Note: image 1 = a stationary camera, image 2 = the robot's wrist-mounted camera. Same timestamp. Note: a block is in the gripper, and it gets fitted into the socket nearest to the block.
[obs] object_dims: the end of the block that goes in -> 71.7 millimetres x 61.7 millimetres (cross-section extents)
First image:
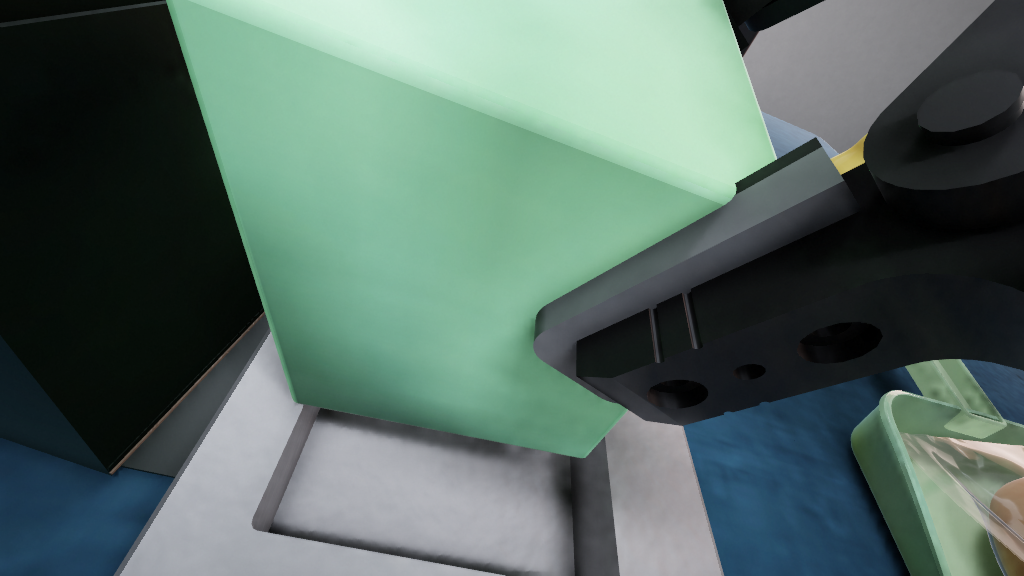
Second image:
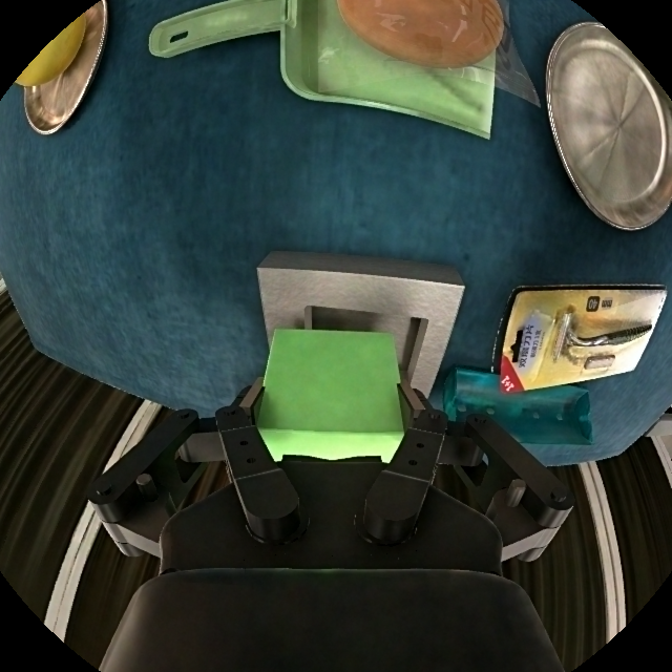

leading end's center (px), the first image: [468, 303]
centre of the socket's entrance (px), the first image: [472, 382]
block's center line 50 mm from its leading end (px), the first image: [511, 120]
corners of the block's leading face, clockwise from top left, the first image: [387, 195], [579, 240], [586, 461], [285, 406]
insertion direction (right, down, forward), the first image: [-0.32, 0.71, 0.63]
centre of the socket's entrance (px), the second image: [362, 353]
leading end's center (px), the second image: [332, 362]
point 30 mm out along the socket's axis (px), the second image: [358, 386]
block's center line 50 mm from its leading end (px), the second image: [327, 430]
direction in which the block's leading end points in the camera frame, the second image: [0.04, -0.70, 0.71]
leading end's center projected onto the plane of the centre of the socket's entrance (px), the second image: [333, 355]
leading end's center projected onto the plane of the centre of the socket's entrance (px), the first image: [461, 320]
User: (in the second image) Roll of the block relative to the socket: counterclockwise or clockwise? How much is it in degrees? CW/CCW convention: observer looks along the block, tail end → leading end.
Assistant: clockwise, 1 degree
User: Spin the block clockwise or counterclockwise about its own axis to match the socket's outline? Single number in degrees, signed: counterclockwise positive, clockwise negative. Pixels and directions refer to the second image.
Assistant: 1
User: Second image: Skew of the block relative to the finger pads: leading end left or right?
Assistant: right
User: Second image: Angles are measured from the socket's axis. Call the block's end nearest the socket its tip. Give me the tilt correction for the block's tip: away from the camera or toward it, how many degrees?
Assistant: Away from the camera, 5°
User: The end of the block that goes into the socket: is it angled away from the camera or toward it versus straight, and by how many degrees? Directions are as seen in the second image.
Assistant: Toward the camera, 5°
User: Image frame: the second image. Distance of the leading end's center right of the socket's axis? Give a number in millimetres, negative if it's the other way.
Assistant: -18
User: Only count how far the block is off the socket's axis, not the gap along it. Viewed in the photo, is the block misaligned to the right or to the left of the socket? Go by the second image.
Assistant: Left
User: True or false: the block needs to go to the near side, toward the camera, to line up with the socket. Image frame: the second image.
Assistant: True
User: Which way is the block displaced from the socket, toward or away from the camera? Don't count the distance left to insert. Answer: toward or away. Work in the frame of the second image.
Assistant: away
